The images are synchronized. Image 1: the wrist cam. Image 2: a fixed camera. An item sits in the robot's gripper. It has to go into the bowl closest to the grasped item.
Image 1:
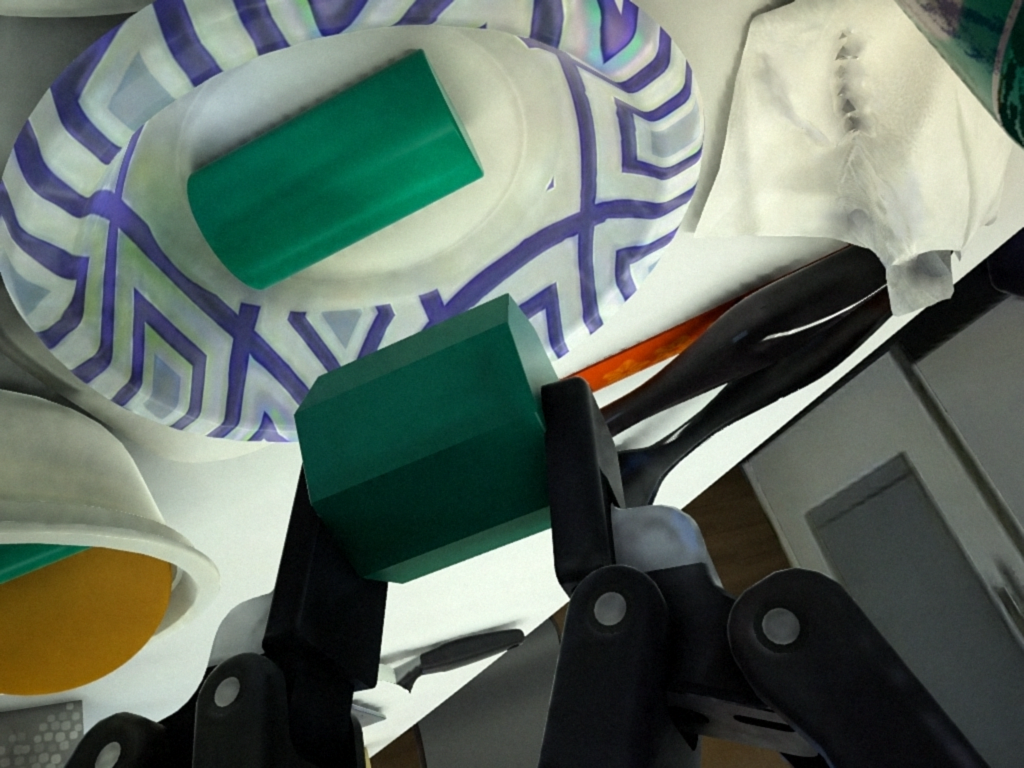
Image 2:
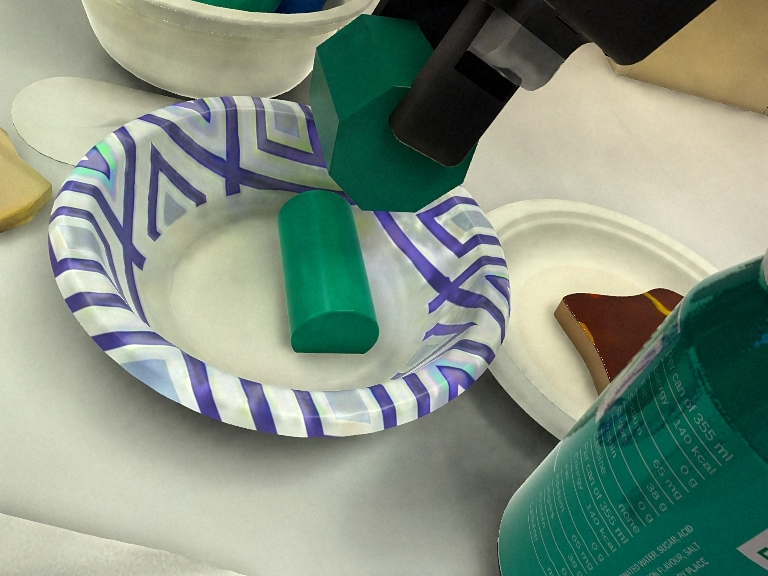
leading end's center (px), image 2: [374, 170]
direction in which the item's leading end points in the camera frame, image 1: [-0.29, -0.87, 0.39]
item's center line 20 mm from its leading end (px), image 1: [454, 444]
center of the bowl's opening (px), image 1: [399, 276]

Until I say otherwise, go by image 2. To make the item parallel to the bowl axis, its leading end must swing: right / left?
left

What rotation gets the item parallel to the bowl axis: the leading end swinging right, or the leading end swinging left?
left
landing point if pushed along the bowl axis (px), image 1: [390, 230]
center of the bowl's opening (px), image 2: [304, 229]

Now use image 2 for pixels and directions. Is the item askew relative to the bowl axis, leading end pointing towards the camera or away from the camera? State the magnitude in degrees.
1° towards

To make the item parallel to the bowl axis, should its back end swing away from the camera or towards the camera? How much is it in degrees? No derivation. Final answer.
1° towards
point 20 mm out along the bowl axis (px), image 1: [421, 347]
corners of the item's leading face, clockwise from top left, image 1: [311, 374], [506, 288], [536, 328], [361, 403]

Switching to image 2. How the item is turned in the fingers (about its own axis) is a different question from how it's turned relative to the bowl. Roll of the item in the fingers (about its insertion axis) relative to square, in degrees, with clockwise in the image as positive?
2°

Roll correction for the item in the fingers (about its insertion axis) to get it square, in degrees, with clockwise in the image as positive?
-2°
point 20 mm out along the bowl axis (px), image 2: [316, 182]

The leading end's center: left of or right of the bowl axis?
right

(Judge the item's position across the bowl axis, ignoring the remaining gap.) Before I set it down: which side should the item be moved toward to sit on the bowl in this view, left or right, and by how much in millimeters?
Left, 16.1 millimeters

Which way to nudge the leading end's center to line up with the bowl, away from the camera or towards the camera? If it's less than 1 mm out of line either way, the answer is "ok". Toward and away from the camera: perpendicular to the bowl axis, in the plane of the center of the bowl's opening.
ok
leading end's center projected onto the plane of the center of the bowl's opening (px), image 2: [350, 243]
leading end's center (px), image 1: [427, 351]
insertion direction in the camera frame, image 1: [-0.30, -0.84, 0.44]
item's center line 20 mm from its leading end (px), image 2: [389, 112]
